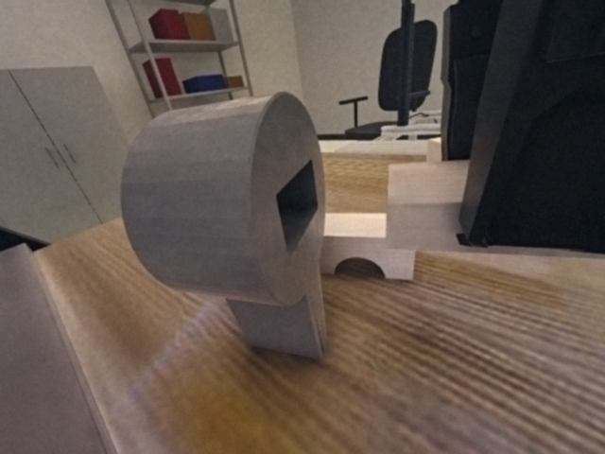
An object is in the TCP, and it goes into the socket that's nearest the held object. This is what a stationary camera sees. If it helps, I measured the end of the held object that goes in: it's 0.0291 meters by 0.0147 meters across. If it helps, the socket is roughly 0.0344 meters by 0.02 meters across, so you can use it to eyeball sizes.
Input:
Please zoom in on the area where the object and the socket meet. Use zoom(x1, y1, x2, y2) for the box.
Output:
zoom(180, 90, 470, 380)
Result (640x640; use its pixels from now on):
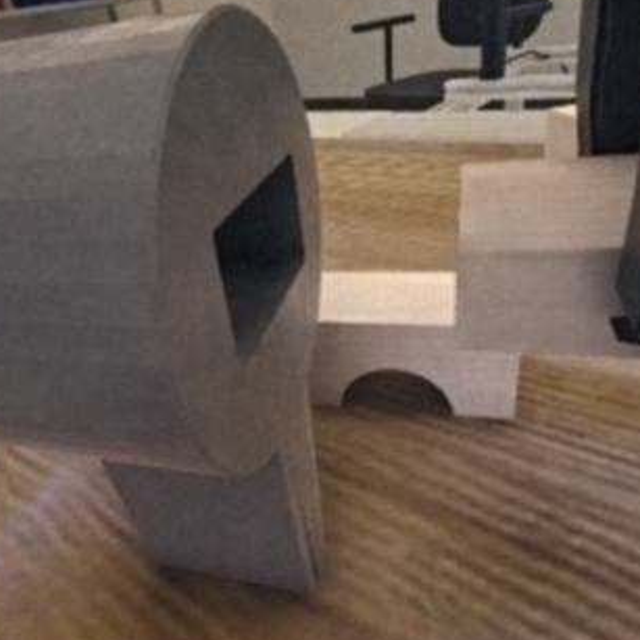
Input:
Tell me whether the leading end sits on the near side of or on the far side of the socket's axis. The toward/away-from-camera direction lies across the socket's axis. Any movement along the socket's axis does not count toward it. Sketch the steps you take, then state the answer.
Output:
Leading end at [457, 247], socket at [269, 249]
Gap along the axis ≈ 26.4 mm
Pushed straight in, it lands at [280, 249]
Its miss has a component of 10.6 px to the far side
Scale that way ≈ 2.12 px/mm
Offset = 10.6 / 2.12 = 5.0 mm
Answer: Far side
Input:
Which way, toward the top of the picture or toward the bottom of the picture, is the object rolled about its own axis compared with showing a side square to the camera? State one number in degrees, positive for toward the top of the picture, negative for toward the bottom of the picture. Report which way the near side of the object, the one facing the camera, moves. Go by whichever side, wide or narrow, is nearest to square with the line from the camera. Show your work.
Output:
Across its leading end, its midline runs from [457, 292] to [458, 198]
Square to the camera, that would run from [456, 299] to [458, 195]
So it's rolled about 27° toward the bottom of the picture
Answer: -27
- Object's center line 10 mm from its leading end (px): [536, 247]
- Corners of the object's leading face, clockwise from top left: [460, 162], [459, 247], [454, 351], [455, 248]
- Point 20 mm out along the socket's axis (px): [407, 248]
